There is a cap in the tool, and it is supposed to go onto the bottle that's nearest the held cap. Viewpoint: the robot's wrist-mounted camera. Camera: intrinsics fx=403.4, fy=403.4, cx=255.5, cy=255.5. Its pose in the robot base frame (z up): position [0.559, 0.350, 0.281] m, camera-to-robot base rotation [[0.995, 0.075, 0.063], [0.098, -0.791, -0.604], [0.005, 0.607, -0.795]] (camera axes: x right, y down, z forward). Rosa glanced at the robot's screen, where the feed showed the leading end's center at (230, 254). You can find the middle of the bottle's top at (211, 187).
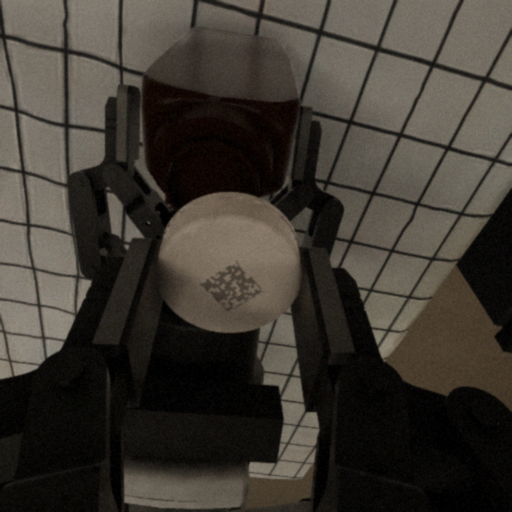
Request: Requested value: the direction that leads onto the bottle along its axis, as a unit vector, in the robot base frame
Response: [0.00, 0.00, -1.00]
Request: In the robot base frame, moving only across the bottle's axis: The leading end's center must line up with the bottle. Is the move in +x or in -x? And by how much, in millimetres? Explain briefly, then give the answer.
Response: Move right ≈ -8.5 mm, along [1.00, -0.06, 0.00]
Move away from the camera ≈ -3.1 mm, along [-0.06, -1.00, 0.00]
x: -8.5 × 1.0 + -3.1 × -0.06 = -8.3 mm
So: -x, 8.3 mm
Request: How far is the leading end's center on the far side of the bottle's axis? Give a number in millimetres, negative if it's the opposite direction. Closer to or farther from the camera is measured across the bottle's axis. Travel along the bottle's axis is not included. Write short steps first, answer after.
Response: Leading end at (230, 254), bottle at (211, 187)
Gap along the axis ≈ 31.7 mm
Pushed straight on, it lands at (234, 198)
Its miss has a component of 8.0 px away from the camera
Scale that way ≈ 2.58 px/mm
Offset = 8.0 / 2.58 = 3.1 mm
So: 3.1
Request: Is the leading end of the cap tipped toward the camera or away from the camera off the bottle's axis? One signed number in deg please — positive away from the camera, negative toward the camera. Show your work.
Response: If it were straight, the cap would be seen about 37° from end-on
It's seen about 33° from end-on
Its back end leans 37 - 33 = 4° toward the camera, so its leading end points away from the camera
So: 4
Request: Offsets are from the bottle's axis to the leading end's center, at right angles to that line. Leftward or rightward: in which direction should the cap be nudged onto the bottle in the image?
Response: Leftward
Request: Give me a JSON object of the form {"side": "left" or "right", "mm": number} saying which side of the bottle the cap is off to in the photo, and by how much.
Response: {"side": "right", "mm": 8.5}
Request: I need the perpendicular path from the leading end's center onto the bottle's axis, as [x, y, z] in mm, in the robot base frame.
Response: [-8.3, 3.6, 0.0]
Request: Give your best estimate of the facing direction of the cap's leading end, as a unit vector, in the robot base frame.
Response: [-0.01, -0.07, -1.00]
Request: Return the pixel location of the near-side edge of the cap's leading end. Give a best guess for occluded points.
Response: (239, 192)
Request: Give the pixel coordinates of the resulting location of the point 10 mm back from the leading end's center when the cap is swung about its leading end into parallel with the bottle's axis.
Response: (228, 277)
